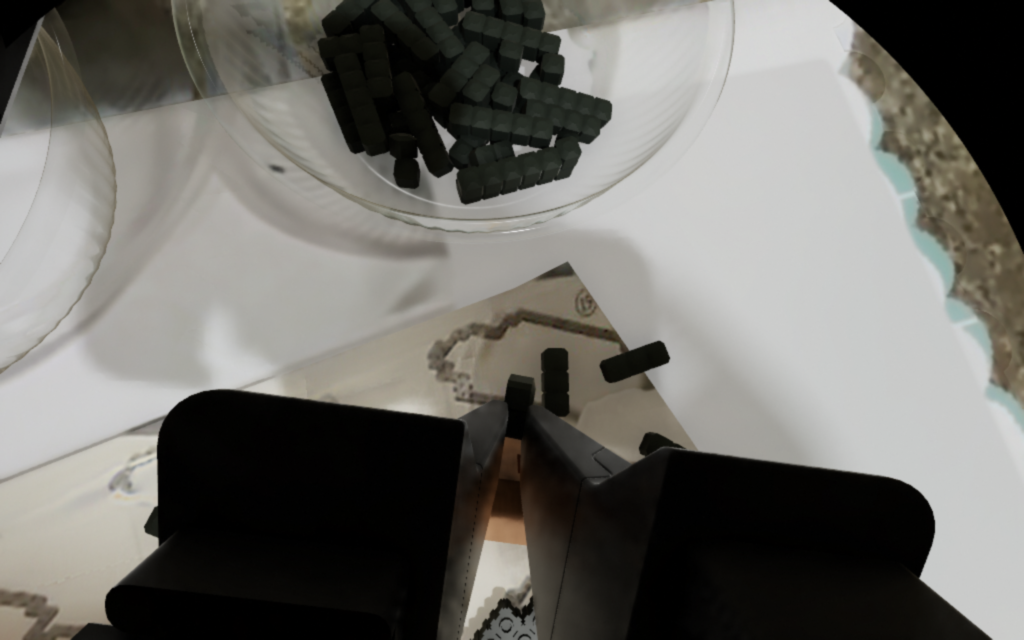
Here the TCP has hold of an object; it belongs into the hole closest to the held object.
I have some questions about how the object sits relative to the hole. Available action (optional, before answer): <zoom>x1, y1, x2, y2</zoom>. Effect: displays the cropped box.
<zoom>420, 320, 600, 500</zoom>
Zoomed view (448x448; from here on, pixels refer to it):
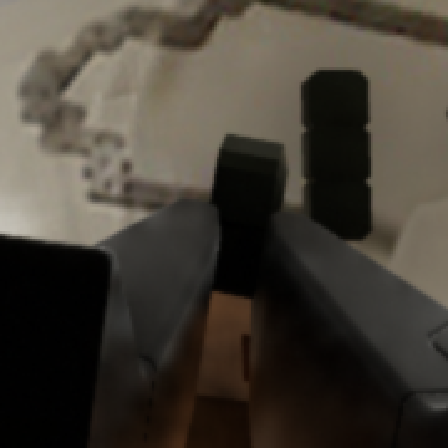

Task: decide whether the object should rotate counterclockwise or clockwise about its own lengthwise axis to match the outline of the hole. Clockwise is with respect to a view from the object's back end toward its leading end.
counterclockwise

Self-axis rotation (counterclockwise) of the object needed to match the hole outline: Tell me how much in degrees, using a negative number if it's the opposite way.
8.2

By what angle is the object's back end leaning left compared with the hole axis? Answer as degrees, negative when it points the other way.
0.3

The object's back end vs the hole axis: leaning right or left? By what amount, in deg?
left, 0.3°

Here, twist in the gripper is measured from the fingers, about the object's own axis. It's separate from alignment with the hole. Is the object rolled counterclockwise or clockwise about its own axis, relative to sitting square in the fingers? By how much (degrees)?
clockwise, 8.3°
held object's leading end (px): [234, 283]
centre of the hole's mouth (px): [283, 362]
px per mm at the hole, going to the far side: 4.6
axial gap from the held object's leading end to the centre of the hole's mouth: 7.2 mm
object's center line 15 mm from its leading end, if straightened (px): [255, 154]
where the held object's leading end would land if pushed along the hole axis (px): [224, 343]
